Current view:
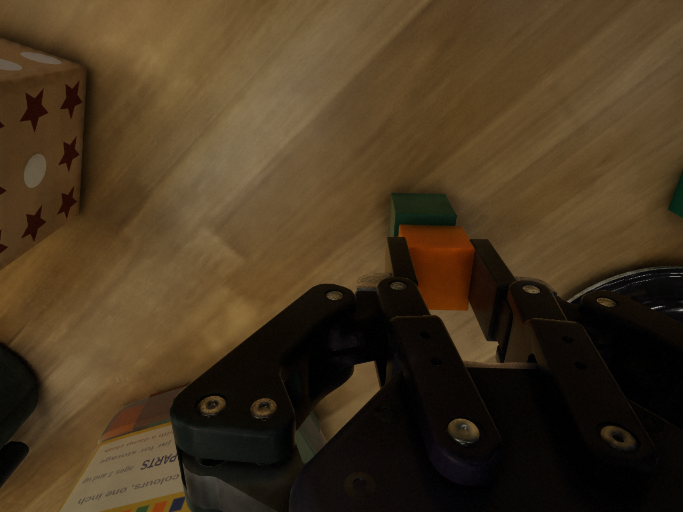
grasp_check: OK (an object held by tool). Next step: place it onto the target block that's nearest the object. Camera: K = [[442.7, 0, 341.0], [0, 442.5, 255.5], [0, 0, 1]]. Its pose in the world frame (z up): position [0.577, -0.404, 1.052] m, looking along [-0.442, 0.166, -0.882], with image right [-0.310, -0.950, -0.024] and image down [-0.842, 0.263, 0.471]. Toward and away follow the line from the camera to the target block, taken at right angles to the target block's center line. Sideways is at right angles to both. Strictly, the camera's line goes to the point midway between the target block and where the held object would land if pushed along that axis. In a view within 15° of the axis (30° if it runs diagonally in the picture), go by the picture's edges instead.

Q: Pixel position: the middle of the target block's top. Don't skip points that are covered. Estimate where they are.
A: (423, 241)

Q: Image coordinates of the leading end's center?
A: (427, 253)

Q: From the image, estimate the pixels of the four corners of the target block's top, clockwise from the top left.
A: (395, 213), (457, 214), (449, 268), (390, 267)

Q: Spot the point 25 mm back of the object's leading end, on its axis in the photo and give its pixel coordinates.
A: (437, 279)

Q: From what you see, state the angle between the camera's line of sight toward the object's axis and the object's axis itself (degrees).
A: 25°

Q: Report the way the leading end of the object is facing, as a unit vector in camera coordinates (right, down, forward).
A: [0.03, -0.40, 0.92]

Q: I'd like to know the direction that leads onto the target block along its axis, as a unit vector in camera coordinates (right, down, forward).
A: [0.02, -0.47, 0.88]

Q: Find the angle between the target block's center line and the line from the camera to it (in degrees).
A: 28°

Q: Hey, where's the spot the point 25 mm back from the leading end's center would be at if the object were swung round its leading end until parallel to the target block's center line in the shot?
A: (437, 284)

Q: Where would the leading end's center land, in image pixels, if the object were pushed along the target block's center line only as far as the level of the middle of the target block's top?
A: (426, 252)

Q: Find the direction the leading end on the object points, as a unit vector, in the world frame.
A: [-0.08, 0.02, -1.00]

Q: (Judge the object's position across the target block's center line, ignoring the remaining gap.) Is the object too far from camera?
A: Yes

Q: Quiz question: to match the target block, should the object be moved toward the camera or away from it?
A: Toward it

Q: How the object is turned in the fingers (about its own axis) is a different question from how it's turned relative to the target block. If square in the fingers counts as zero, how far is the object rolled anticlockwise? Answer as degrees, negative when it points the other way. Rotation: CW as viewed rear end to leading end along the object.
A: 0

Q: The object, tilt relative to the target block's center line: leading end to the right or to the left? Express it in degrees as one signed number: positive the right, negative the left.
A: -1

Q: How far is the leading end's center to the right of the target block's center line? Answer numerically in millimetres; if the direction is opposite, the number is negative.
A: +0.2

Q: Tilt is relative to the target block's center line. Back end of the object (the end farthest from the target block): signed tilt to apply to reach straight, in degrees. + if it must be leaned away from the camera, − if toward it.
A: 5°

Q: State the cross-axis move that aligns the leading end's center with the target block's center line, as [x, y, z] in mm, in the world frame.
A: [5.3, 0.4, 0.0]

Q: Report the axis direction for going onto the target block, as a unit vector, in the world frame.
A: [0.00, 0.00, -1.00]
